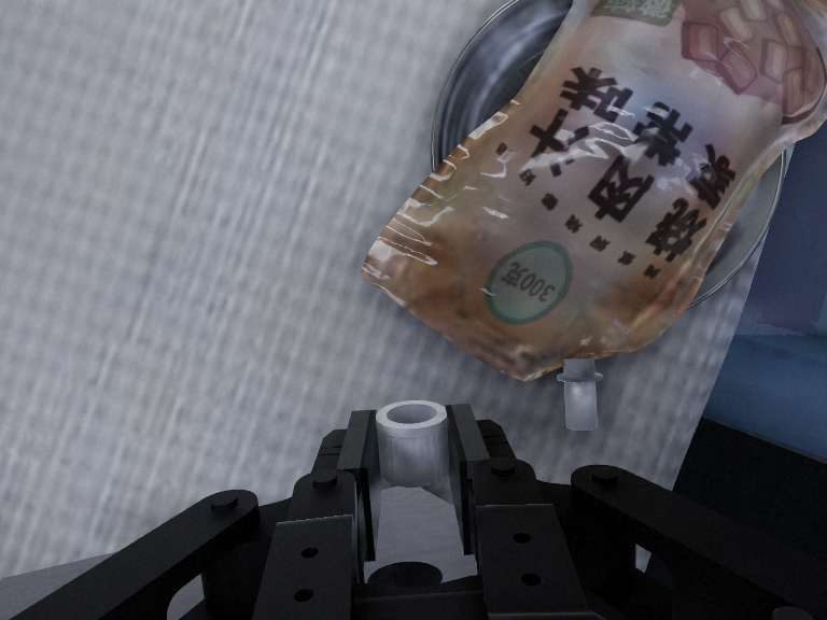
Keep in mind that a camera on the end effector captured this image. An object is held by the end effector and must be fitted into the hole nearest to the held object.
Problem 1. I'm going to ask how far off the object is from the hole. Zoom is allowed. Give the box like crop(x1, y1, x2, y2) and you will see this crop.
crop(220, 280, 560, 620)
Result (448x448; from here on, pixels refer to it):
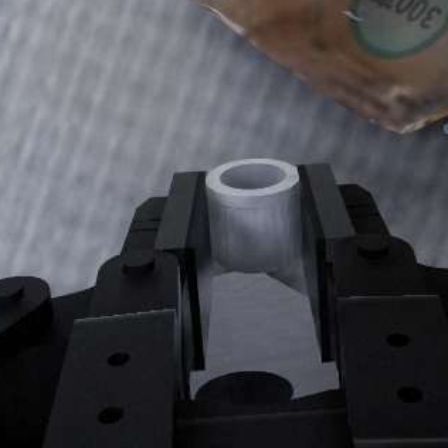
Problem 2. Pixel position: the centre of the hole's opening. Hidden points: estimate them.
(244, 393)
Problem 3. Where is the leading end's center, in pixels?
(257, 251)
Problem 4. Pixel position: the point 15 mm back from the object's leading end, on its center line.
(253, 183)
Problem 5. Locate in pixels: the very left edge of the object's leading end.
(211, 255)
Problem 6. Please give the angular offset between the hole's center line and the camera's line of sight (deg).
64.2°
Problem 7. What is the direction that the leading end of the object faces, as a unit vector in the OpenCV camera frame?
[0.05, 0.98, 0.21]
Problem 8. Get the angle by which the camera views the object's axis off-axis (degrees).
62.1°
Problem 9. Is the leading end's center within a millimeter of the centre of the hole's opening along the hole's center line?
no
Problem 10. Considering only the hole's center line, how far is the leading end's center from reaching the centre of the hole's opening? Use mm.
27 mm
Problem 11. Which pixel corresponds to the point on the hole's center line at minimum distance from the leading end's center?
(234, 258)
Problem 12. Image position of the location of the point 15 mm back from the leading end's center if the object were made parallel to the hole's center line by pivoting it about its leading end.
(251, 178)
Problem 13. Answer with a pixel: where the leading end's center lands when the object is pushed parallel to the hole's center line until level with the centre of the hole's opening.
(266, 383)
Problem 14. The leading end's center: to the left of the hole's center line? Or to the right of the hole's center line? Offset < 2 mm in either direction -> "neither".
right
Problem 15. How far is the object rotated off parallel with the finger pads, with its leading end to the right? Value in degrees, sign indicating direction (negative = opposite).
-0.5
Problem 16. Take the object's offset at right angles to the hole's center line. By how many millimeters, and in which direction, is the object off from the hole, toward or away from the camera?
3 mm away from the camera
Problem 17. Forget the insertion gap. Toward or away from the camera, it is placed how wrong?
Too far away from the camera
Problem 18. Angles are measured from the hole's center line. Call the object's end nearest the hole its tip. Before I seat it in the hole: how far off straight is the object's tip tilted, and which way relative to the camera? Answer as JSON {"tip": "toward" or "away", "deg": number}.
{"tip": "away", "deg": 11.6}
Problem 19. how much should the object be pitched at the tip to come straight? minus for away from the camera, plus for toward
+11.6°
